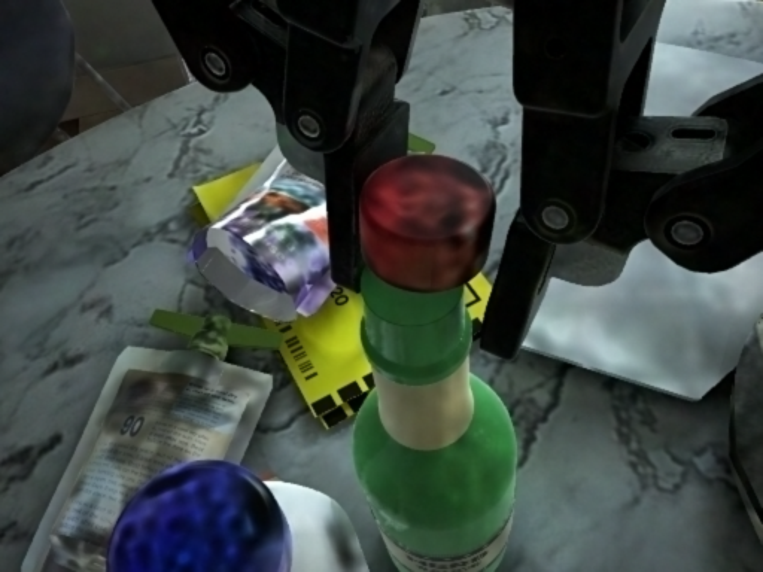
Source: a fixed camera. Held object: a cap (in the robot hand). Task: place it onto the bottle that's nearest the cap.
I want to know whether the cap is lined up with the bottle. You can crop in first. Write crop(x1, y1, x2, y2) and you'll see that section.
crop(310, 160, 540, 390)
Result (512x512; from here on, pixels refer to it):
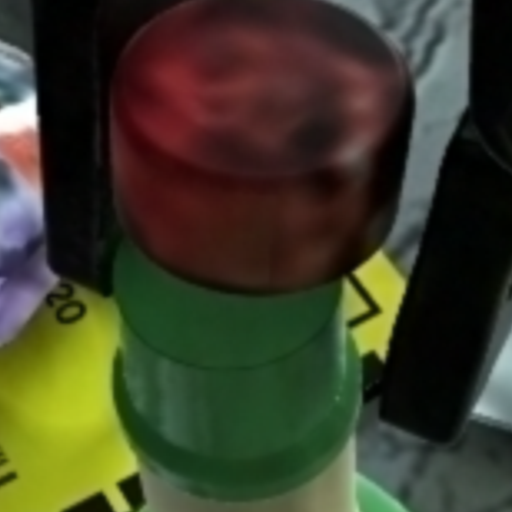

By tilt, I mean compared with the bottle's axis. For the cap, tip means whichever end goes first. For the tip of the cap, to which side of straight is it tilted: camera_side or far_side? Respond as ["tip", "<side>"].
["tip", "camera_side"]

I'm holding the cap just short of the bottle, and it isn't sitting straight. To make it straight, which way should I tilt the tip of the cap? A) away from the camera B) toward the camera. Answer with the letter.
A

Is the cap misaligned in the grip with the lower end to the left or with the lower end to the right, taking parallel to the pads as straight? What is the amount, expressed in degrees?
right, 2°

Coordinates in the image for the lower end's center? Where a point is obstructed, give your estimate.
[256, 189]

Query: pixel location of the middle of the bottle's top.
[227, 269]

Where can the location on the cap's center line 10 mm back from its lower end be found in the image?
[260, 103]

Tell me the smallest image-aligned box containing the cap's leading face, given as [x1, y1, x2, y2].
[113, 91, 400, 298]

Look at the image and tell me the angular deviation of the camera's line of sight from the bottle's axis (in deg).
34°

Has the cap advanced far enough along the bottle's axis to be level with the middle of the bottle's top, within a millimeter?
no

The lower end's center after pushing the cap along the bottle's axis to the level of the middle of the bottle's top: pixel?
[258, 263]
